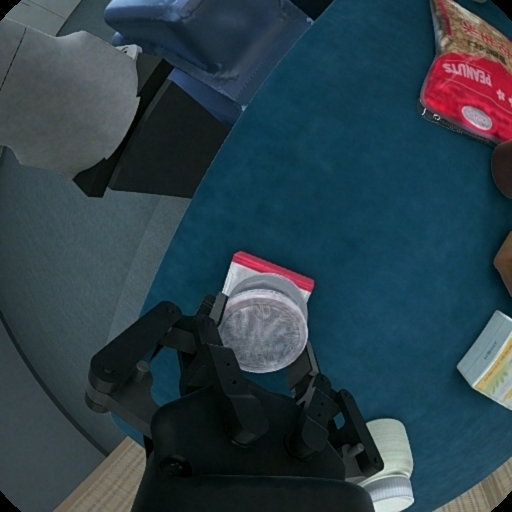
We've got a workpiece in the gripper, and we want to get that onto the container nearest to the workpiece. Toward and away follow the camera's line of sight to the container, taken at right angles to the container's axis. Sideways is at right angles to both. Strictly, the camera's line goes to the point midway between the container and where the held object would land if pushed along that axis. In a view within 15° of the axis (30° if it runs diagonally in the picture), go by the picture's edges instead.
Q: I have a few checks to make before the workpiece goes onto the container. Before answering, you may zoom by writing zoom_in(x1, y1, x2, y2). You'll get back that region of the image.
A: zoom_in(190, 260, 330, 400)
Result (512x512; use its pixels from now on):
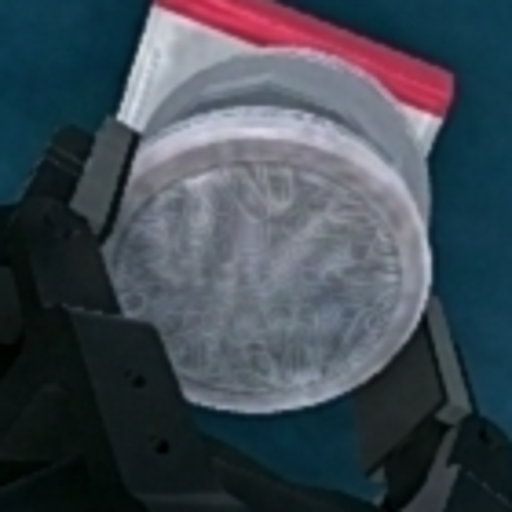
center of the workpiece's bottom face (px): (256, 258)
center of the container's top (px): (266, 220)
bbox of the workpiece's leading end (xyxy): [90, 107, 422, 382]
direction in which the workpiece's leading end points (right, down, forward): [0.02, -0.26, 0.97]
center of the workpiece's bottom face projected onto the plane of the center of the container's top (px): (267, 238)
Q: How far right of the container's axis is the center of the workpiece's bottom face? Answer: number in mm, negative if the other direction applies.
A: 1.8
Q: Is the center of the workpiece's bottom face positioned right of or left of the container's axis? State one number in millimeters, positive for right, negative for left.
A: 1.8
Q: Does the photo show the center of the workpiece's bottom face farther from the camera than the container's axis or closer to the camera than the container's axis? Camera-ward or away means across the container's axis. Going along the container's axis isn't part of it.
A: farther
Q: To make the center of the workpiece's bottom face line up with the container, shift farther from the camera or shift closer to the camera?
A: closer
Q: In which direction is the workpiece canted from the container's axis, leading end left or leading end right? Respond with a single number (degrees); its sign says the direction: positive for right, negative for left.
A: -14
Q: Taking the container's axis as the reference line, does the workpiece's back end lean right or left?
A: right
